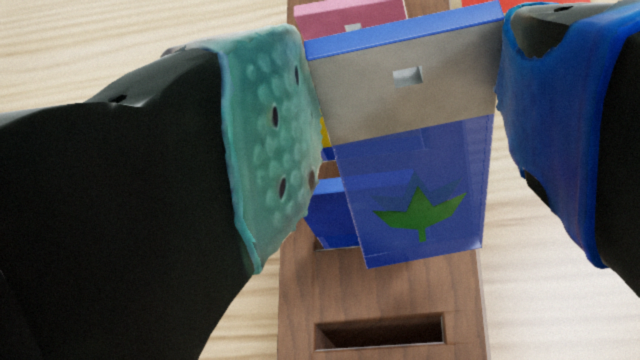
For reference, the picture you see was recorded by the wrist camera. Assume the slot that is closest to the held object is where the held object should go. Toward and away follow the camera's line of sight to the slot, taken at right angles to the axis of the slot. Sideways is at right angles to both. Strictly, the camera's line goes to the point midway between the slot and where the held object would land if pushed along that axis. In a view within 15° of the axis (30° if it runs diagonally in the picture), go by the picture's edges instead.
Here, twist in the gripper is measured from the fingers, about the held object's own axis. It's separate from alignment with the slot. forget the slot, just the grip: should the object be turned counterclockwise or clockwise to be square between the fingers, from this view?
clockwise

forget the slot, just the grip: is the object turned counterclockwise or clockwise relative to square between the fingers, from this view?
counterclockwise

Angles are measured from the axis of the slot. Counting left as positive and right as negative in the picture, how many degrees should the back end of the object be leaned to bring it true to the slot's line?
5°

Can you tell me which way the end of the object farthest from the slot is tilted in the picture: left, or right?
Right

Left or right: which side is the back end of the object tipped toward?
Right

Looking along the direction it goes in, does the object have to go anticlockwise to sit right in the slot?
No

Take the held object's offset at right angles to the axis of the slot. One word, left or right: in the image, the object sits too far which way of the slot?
right

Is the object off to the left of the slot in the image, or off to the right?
It's off to the right.

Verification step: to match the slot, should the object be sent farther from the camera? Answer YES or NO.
NO

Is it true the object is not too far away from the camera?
No
